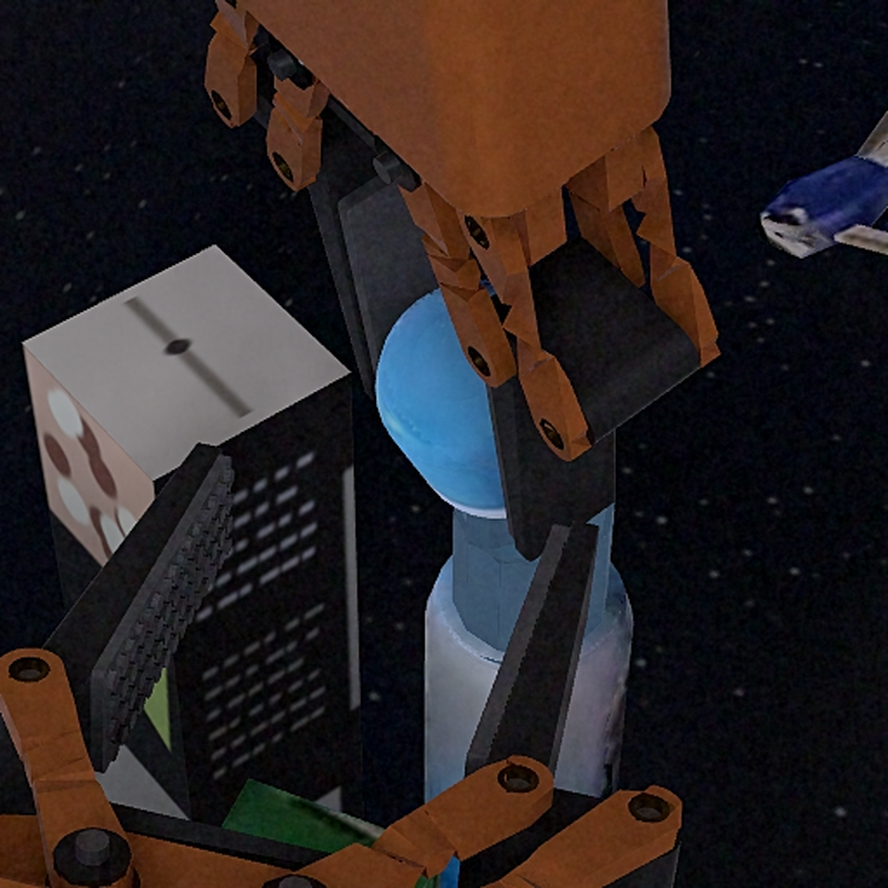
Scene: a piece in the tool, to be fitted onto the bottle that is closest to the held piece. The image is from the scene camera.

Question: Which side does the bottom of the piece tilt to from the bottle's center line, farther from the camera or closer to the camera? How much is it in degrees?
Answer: farther, 20°

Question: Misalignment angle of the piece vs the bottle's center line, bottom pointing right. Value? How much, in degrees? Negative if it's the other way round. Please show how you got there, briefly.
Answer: Bottom at [509, 425]
30 mm back along its center line: [464, 361]
If it were straight, that would be at [513, 314]
The difference has a component of 47.5 px left
At about 5.43 px/mm, that's 47.5 / 5.43 = 8.7 mm
Its top leans asin(8.7 / 30) = 17° that way, so its bottom points right
Answer: 17

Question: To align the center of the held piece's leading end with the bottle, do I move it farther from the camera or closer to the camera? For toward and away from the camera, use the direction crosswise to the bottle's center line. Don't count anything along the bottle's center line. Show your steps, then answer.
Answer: Bottom at [509, 425], bottle at [534, 505]
Gap along the axis ≈ 30.6 mm
Pushed straight on, it lands at [506, 529]
Its miss has a component of 24.7 px closer to the camera
Scale that way ≈ 3.71 px/mm
Offset = 24.7 / 3.71 = 6.7 mm
Answer: farther

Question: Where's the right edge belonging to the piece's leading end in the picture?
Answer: [606, 417]

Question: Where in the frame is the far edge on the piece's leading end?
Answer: [504, 336]

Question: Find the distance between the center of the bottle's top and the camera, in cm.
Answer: 52.6 cm

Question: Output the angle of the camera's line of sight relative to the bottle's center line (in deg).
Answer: 41°

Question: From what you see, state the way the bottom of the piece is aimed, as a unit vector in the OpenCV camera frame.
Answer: [0.30, 0.39, 0.87]
